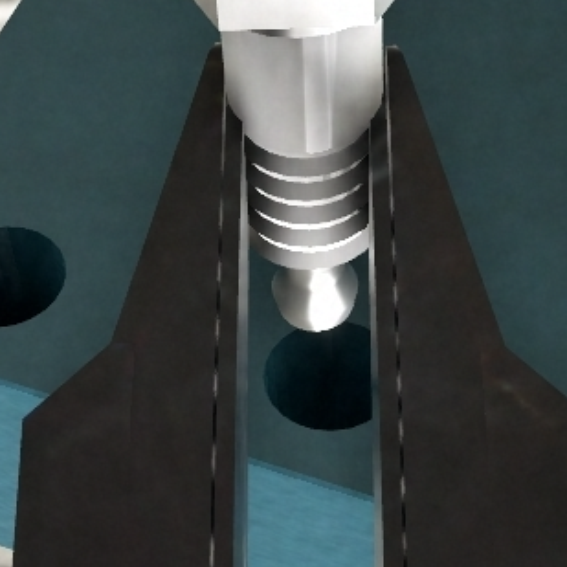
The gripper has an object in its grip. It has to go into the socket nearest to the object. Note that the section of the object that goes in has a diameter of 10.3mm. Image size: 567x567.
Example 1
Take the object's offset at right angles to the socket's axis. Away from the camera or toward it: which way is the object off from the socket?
toward
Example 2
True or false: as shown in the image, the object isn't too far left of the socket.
False
